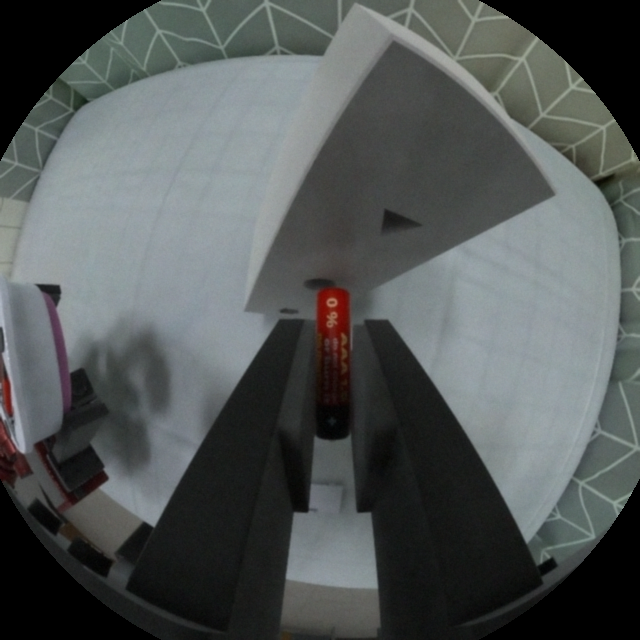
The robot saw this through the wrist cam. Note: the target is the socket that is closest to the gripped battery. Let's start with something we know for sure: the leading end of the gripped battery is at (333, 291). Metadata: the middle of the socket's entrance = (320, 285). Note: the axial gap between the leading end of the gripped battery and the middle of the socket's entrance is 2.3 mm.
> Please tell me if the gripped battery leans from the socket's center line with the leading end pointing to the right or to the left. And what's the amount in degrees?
Left, 1.1°
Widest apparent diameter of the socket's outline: 35 px
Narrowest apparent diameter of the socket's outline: 12 px
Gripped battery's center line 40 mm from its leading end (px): (332, 425)
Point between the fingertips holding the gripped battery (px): (333, 368)
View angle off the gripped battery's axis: 70.1°
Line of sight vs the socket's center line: 69.5°
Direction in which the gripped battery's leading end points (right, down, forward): [0.01, -0.97, 0.23]
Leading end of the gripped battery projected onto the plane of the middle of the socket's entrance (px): (333, 284)
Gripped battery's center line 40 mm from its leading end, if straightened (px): (329, 425)
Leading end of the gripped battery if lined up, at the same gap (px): (319, 291)
